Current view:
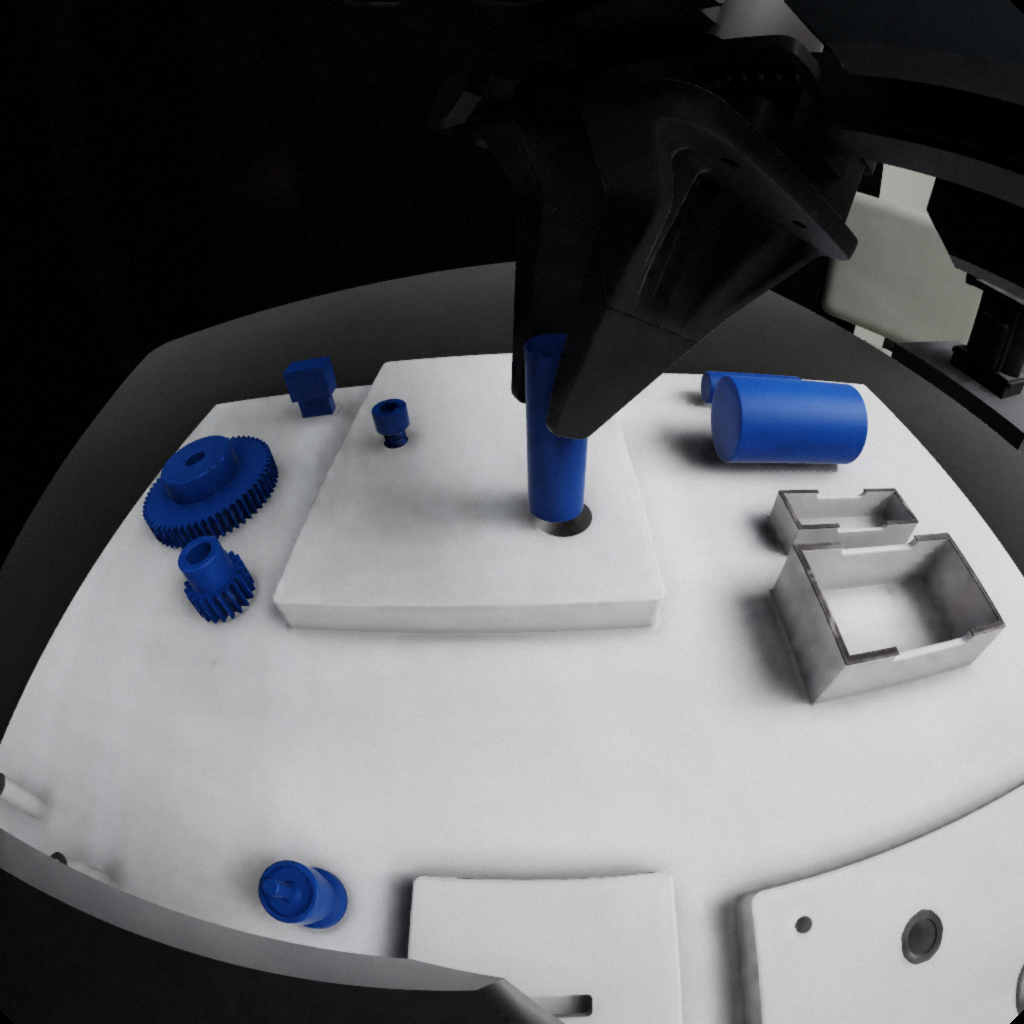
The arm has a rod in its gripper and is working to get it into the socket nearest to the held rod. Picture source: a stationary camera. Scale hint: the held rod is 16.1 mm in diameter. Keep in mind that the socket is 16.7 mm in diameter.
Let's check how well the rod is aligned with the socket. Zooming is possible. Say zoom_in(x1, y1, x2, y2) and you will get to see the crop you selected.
zoom_in(420, 340, 710, 630)
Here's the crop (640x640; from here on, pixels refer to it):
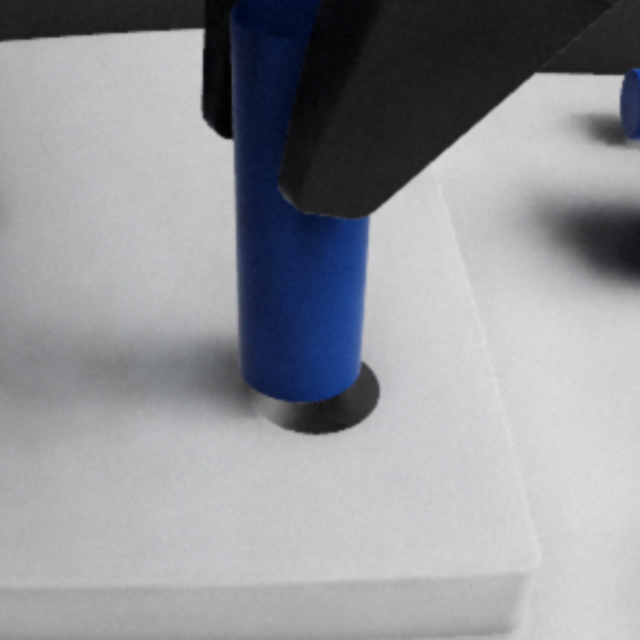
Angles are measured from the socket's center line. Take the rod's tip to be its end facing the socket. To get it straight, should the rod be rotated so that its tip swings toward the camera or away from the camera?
Away from the camera
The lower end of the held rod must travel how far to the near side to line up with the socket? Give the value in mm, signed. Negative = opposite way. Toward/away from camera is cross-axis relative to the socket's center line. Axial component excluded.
1.9
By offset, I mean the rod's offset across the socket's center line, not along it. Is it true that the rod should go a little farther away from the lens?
No
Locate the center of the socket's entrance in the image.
(315, 388)
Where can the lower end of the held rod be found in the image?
(299, 365)
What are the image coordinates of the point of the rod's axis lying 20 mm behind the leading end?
(302, 236)
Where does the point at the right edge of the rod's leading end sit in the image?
(360, 366)
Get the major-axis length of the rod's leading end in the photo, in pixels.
122
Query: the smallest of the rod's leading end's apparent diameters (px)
76
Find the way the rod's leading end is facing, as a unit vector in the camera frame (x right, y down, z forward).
[0.04, 0.77, 0.64]
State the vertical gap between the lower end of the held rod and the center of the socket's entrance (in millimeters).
2.3
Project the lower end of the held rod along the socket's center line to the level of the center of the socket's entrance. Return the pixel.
(299, 378)
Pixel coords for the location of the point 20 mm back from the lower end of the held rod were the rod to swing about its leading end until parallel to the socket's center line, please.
(299, 239)
